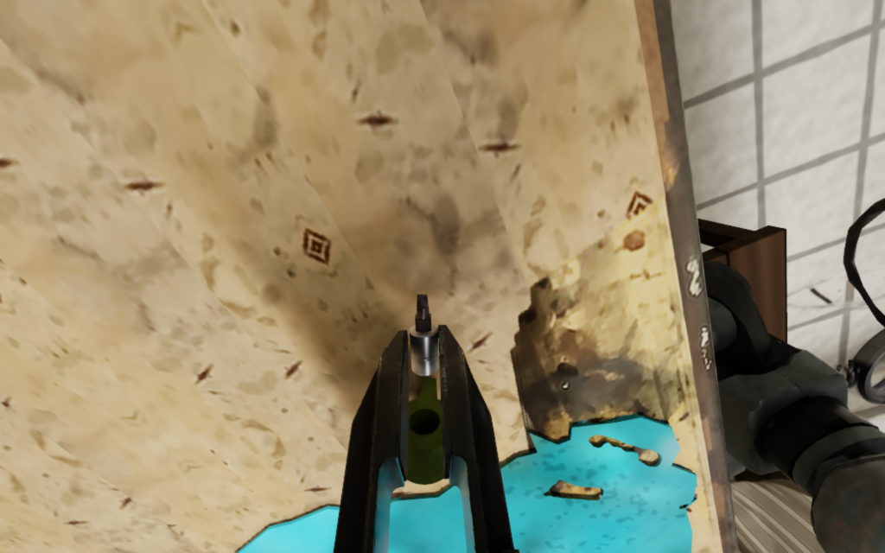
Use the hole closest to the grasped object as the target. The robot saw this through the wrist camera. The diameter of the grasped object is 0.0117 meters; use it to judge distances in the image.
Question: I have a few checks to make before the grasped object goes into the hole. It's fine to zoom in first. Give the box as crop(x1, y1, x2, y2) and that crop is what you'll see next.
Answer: crop(290, 210, 560, 480)
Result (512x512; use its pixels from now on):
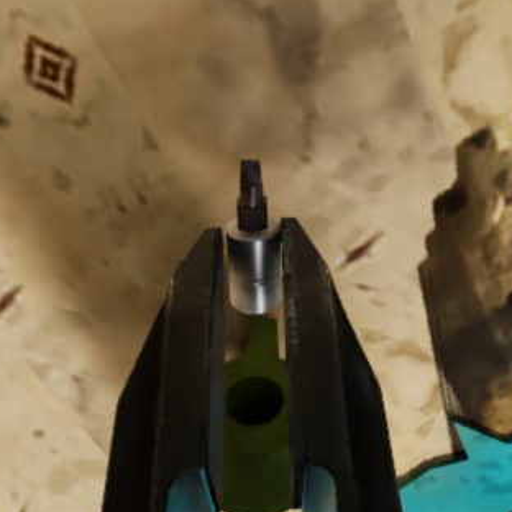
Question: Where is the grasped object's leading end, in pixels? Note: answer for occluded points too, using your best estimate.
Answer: [256, 299]
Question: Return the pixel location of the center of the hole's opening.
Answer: [254, 399]
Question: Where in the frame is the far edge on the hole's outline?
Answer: [253, 376]
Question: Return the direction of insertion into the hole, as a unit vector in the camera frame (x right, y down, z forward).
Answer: [0.02, 0.93, 0.37]
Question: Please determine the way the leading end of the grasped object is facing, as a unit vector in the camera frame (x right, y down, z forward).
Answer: [0.02, 0.93, 0.35]
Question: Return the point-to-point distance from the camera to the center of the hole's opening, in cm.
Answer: 16.3 cm
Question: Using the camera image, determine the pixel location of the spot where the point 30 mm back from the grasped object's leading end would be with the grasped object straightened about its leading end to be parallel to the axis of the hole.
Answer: [250, 182]
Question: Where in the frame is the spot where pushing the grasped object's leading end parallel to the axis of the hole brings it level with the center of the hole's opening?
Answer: [261, 409]
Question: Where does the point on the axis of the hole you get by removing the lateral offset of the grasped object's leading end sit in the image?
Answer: [248, 291]
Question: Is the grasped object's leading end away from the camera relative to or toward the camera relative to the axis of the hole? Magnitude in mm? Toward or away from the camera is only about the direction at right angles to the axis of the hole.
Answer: toward, 3 mm
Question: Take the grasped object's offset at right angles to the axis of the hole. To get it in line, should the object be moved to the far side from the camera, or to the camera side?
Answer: To the far side from the camera, 3 mm.
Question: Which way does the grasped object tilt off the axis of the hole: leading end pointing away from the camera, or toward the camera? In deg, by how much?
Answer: toward, 1°
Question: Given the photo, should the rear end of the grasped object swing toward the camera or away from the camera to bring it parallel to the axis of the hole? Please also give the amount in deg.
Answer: toward, 1°
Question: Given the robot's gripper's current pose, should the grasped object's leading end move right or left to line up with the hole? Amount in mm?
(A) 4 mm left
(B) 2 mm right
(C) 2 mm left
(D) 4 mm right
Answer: C
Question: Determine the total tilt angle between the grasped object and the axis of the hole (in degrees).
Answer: 1°
